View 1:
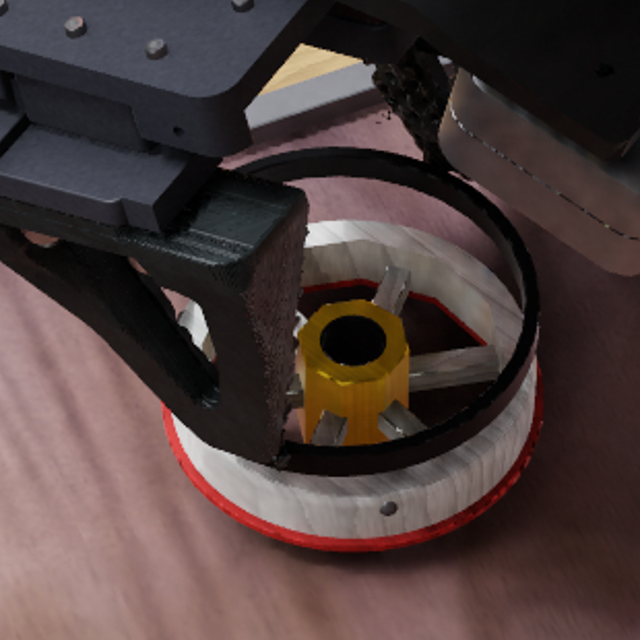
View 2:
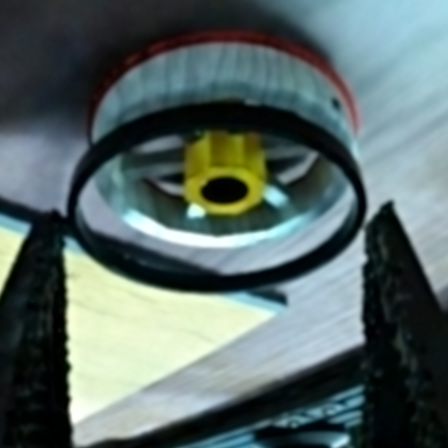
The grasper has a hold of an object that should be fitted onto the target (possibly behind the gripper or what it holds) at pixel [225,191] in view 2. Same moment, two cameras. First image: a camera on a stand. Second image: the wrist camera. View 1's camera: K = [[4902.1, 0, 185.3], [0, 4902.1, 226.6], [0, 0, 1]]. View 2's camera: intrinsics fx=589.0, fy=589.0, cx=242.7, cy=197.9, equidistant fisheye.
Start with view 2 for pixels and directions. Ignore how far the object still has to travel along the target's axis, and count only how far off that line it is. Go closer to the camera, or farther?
Closer.
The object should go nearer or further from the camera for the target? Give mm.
Nearer, 4.3 mm.
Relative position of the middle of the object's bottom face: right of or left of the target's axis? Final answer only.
Left
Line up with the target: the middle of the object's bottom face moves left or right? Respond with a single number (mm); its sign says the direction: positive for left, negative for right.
-2.2
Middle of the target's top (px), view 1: (352, 341)
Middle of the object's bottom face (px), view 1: (338, 318)
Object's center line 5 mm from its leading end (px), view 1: (338, 300)
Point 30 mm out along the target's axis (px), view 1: (354, 231)
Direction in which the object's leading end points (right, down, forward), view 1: [0.02, 0.65, 0.76]
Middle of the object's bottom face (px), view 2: (216, 207)
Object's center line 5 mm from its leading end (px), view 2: (217, 224)
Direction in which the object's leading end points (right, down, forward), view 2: [-0.05, -0.81, 0.59]
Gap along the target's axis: 1.6 mm
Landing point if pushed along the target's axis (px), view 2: (216, 201)
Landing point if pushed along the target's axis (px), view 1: (337, 324)
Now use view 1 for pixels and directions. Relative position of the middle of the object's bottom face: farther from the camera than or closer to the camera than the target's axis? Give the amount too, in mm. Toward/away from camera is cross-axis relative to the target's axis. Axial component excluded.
Farther, 3.9 mm
